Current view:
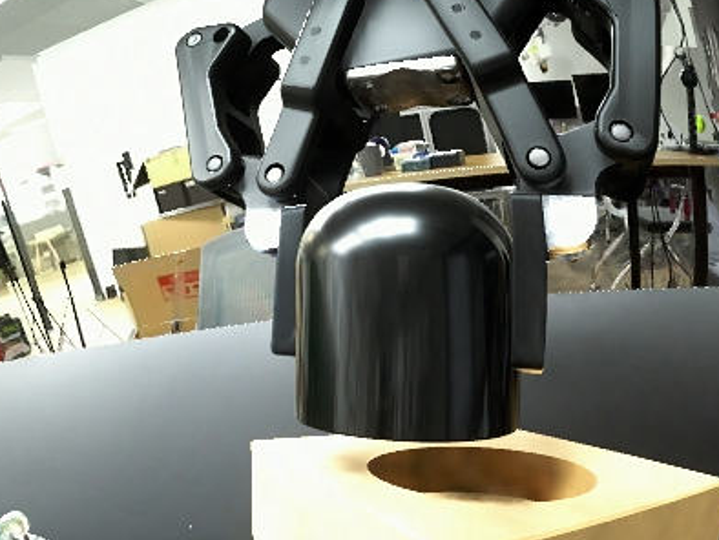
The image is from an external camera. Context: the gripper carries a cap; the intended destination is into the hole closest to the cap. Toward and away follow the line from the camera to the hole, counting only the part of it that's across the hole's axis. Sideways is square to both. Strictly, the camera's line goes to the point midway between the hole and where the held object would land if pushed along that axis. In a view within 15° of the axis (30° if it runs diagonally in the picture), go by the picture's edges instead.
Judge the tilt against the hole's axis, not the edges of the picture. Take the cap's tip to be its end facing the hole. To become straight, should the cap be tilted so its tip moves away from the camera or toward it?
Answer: It should be tilted so its tip moves toward the camera.
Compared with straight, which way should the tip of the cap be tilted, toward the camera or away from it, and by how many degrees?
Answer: Toward the camera, 2°
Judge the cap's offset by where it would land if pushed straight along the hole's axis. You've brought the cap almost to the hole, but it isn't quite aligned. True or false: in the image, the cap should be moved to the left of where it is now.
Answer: False
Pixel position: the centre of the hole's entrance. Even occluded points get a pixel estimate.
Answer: (483, 468)
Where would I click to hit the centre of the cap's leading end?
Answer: (406, 418)
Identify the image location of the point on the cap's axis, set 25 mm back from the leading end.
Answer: (408, 309)
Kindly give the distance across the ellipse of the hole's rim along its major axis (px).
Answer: 231
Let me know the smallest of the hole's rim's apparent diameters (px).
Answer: 55
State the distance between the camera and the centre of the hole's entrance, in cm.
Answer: 13.2 cm
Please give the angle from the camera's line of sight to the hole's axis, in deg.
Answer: 77
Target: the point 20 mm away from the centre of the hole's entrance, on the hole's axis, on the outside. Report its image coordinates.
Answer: (487, 381)
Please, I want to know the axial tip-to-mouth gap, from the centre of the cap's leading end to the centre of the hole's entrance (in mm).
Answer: 11
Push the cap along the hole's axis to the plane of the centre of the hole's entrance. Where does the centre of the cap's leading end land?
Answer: (404, 463)
